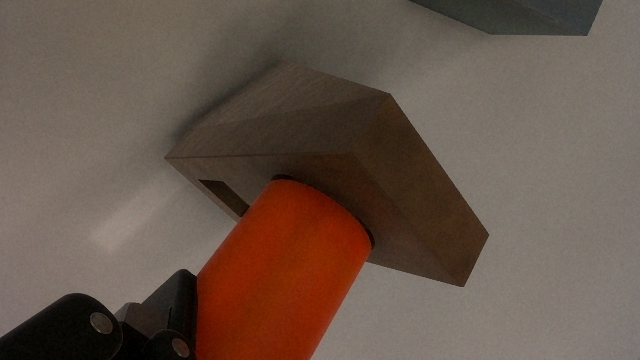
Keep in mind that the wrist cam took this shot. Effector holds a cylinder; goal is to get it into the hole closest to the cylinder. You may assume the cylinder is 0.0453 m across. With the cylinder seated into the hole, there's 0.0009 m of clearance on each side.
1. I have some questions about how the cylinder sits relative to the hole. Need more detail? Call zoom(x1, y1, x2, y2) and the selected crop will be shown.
zoom(110, 10, 460, 360)
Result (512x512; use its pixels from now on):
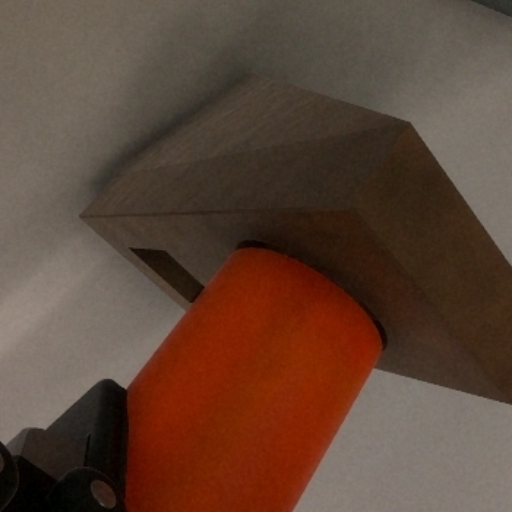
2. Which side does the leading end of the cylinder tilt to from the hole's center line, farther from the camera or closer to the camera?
farther
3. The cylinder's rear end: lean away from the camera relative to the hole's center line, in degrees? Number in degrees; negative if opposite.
-7
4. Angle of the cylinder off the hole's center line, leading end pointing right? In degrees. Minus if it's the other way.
-1
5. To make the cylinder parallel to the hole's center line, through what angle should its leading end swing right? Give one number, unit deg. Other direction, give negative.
1
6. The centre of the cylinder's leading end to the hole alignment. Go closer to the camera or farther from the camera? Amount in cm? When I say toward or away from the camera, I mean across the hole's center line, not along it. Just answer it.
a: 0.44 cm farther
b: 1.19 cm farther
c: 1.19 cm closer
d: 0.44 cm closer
a
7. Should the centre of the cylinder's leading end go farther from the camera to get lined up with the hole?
yes
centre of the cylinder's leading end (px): [302, 308]
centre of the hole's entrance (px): [308, 299]
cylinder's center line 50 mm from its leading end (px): [184, 486]
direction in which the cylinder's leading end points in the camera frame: [0.51, -0.72, 0.47]
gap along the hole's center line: 0.43 cm
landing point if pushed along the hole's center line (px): [311, 294]
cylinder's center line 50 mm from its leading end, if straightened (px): [181, 485]
